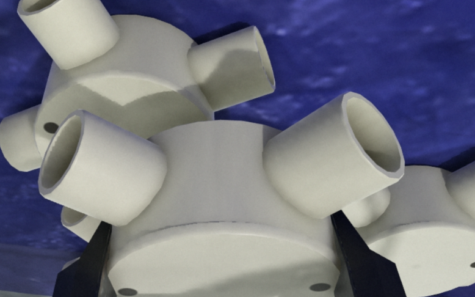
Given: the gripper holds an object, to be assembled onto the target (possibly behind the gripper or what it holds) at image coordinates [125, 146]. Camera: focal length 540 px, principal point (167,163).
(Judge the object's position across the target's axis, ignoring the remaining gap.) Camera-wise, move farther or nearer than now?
Farther

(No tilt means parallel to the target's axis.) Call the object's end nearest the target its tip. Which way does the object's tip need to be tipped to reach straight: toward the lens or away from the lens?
Away from the lens, by 5°.

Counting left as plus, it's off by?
-31.9 mm

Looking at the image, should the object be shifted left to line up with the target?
Yes

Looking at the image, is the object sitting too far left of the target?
No
